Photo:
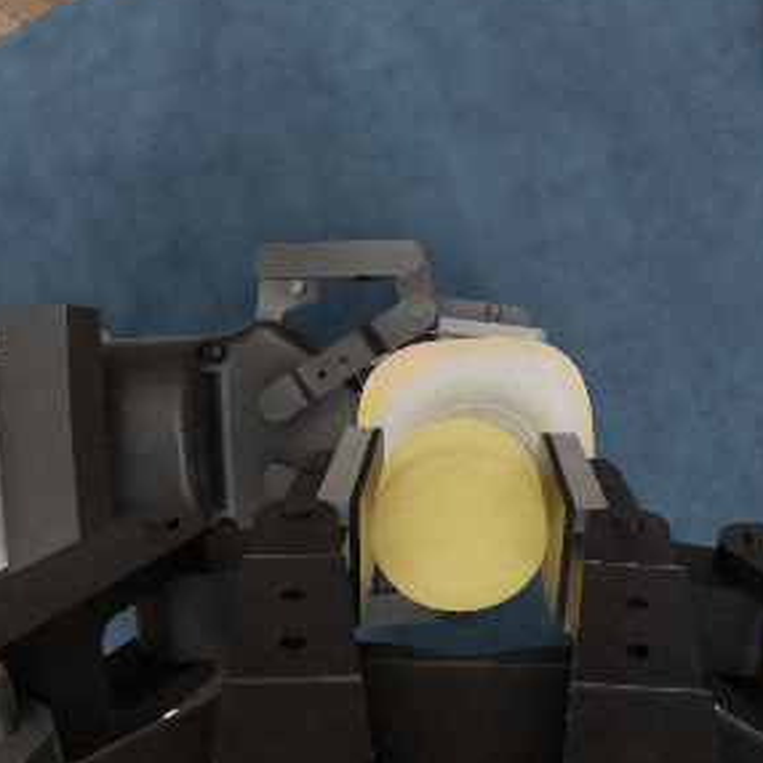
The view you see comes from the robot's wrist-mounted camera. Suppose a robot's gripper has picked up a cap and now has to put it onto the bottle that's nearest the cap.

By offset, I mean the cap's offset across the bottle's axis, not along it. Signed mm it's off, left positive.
4 mm
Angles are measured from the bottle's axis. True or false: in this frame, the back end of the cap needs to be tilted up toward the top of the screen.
True
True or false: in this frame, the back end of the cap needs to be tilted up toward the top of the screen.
True
